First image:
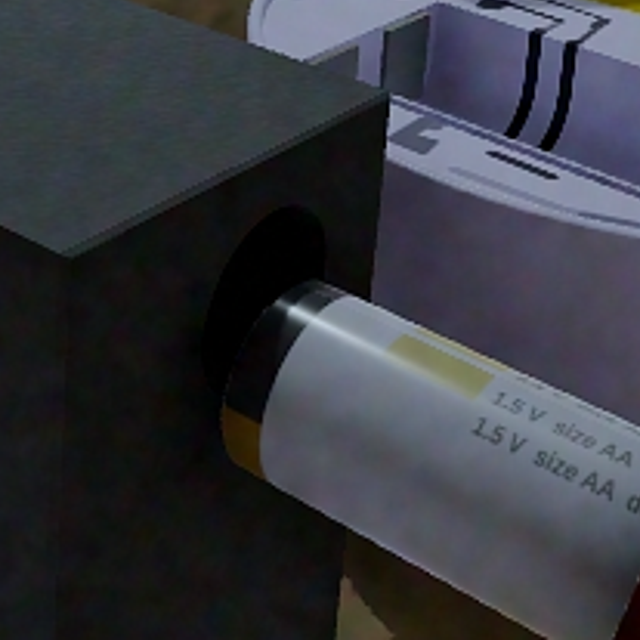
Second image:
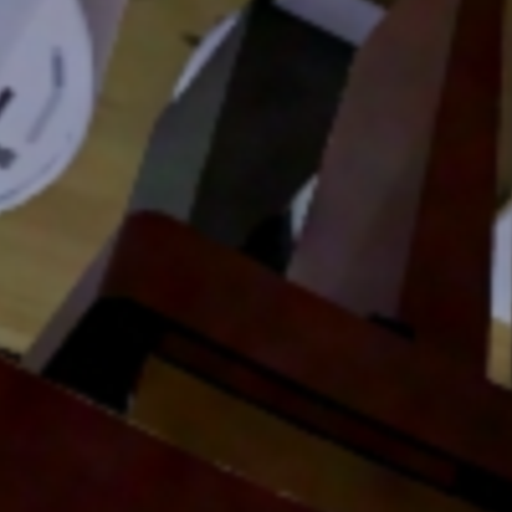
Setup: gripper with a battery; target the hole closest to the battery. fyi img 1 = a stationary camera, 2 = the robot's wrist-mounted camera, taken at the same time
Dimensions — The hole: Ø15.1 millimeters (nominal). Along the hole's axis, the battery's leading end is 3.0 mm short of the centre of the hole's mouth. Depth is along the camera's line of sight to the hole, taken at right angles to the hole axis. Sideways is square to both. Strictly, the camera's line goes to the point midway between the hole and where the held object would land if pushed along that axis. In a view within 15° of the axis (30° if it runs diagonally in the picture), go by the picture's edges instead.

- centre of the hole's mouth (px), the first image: x=267, y=302
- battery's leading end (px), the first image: x=277, y=369
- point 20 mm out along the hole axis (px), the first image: x=502, y=412
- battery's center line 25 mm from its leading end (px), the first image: x=590, y=528
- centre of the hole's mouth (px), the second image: x=296, y=267
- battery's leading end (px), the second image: x=327, y=243
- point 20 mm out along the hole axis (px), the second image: x=374, y=197
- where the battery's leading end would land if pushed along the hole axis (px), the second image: x=316, y=253
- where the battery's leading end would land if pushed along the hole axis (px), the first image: x=245, y=353
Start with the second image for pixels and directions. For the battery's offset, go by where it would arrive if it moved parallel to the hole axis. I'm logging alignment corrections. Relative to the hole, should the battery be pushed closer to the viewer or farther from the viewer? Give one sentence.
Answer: It should be pushed closer to the viewer.
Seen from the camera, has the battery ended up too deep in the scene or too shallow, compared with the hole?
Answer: Too deep
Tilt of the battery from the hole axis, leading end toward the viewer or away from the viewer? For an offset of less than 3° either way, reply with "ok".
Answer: ok
